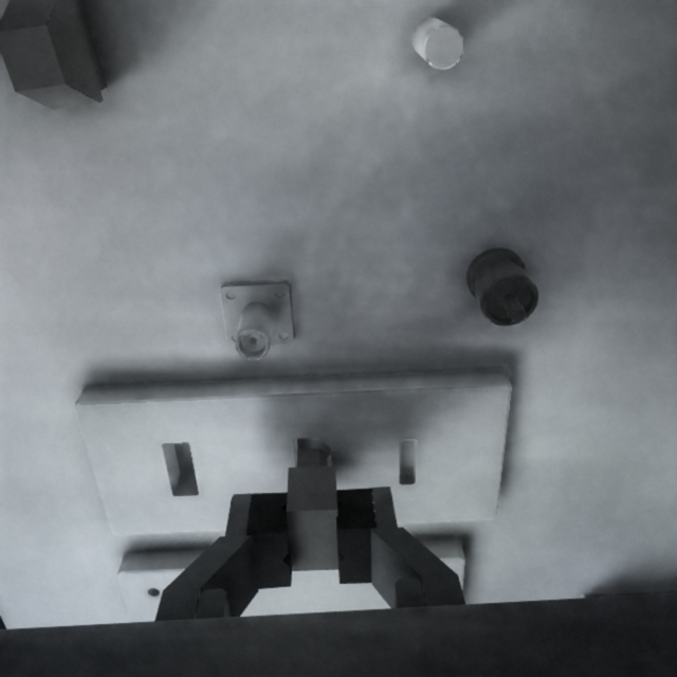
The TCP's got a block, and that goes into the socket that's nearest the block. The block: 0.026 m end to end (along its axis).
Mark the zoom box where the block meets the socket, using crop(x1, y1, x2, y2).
crop(240, 430, 400, 590)
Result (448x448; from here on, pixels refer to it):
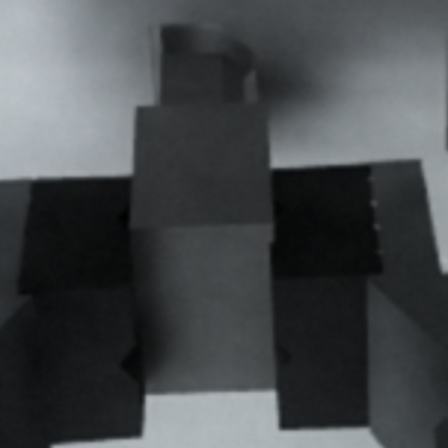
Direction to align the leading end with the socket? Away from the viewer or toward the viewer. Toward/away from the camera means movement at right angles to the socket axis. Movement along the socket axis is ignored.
toward
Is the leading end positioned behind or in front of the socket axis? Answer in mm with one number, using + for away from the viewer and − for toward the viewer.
+1.5
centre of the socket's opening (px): x=204, y=97
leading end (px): x=204, y=116
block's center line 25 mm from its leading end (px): x=205, y=305
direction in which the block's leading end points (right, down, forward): [-0.04, -0.50, 0.87]
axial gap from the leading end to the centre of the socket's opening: 1.1 mm
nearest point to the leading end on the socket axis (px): x=204, y=104
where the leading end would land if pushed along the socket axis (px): x=204, y=109
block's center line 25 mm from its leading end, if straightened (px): x=201, y=305
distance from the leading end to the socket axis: 1.5 mm
